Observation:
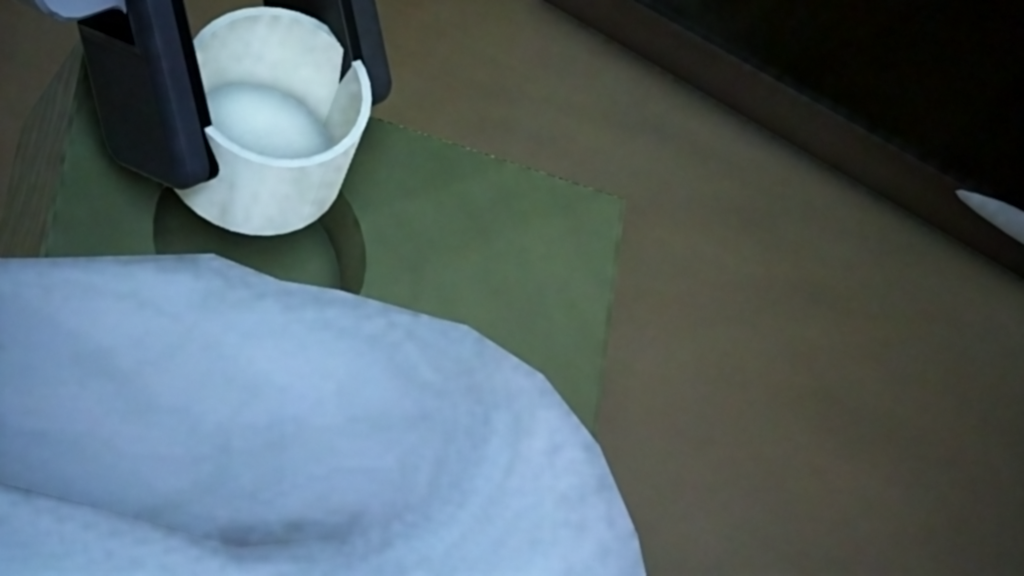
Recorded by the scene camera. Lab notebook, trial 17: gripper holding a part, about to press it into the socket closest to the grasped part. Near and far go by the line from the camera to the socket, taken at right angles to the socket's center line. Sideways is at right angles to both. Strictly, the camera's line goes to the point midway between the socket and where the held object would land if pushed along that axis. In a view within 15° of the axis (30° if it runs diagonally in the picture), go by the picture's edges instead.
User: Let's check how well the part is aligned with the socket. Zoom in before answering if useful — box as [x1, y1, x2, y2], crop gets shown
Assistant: [0, 0, 570, 570]
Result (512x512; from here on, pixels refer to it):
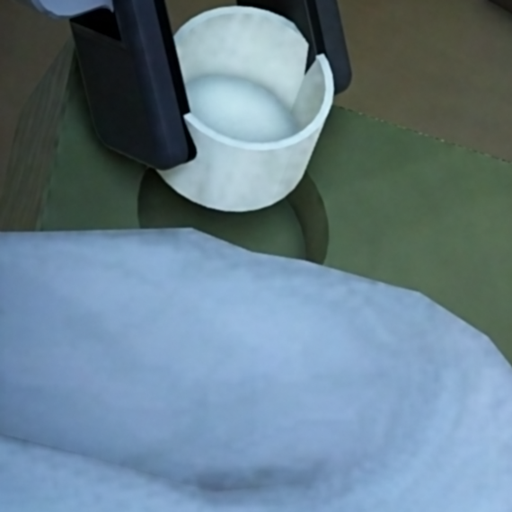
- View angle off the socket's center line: 31°
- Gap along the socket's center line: 6.5 mm
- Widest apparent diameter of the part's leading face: 167 px
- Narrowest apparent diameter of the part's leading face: 136 px
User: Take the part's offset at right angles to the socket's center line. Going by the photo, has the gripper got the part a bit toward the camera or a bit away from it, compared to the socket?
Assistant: A bit away from the camera, 5.5 mm.
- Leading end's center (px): (225, 143)
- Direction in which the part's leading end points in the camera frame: [-0.26, 0.51, 0.82]
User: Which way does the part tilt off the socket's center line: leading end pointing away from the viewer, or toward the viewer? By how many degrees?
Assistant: 1° toward
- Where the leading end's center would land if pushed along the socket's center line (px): (211, 160)
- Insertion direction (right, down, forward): [-0.40, 0.37, 0.84]
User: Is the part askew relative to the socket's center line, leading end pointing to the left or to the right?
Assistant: Right
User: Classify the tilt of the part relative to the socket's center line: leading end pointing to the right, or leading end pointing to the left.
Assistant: Right
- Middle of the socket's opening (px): (234, 219)
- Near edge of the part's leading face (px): (178, 196)
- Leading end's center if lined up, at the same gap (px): (248, 203)
